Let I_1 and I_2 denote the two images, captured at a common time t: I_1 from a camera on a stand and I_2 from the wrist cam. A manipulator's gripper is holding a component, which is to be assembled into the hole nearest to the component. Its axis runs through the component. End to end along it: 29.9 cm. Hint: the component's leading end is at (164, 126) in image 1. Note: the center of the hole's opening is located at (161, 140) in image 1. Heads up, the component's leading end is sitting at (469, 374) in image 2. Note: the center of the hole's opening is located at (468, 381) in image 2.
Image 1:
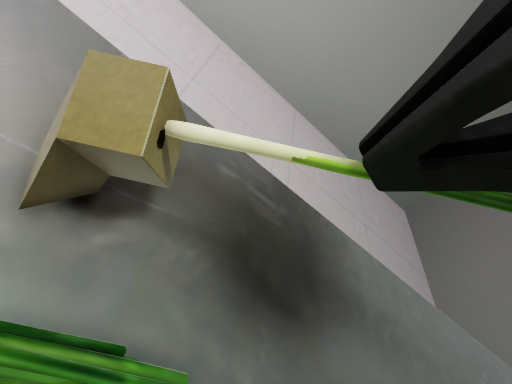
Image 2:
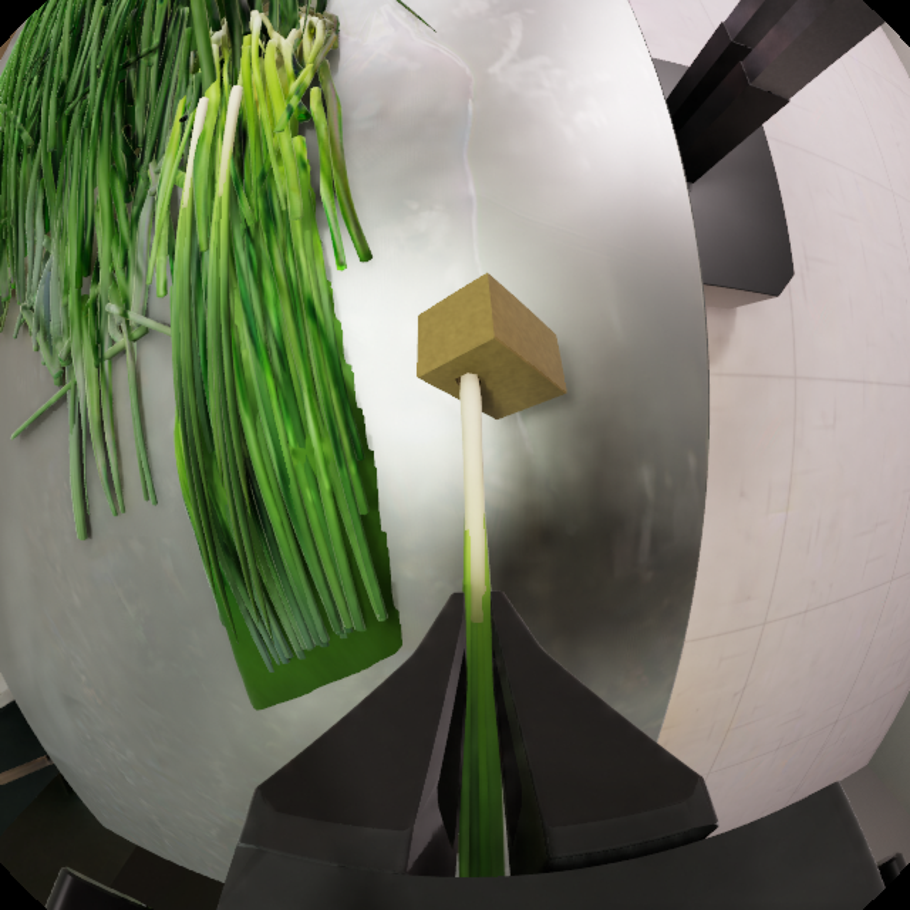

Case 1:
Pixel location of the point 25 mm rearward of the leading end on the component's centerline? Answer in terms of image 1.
(233, 141)
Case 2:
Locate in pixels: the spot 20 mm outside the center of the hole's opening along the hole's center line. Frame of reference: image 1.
(215, 152)
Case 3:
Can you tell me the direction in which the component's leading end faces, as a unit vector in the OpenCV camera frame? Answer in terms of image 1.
[-0.98, -0.21, 0.00]
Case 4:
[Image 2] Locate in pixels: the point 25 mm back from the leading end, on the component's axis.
(472, 445)
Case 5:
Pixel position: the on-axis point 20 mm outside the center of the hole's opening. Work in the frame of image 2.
(470, 434)
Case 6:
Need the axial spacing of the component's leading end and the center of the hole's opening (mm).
1.0
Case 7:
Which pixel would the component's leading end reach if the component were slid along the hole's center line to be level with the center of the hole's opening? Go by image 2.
(469, 372)
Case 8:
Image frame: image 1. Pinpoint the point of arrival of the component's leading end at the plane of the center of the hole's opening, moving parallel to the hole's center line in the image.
(161, 125)
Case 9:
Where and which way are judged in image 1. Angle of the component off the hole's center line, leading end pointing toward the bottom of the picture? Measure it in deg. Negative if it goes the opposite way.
0.2
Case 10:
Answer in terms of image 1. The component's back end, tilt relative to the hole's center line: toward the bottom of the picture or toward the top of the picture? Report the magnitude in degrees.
0.2° up
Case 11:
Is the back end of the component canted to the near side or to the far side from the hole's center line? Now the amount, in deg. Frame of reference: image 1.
0.8° to the near side
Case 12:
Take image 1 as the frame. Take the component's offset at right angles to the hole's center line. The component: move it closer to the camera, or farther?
Farther
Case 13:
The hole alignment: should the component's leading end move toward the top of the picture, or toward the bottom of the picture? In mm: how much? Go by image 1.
5.0 mm down
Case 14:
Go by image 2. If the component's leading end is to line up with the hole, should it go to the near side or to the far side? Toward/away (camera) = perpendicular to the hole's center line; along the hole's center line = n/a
far side
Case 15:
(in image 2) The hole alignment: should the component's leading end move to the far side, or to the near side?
far side
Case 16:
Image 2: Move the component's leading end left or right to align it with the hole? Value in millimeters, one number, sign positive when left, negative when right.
0.6
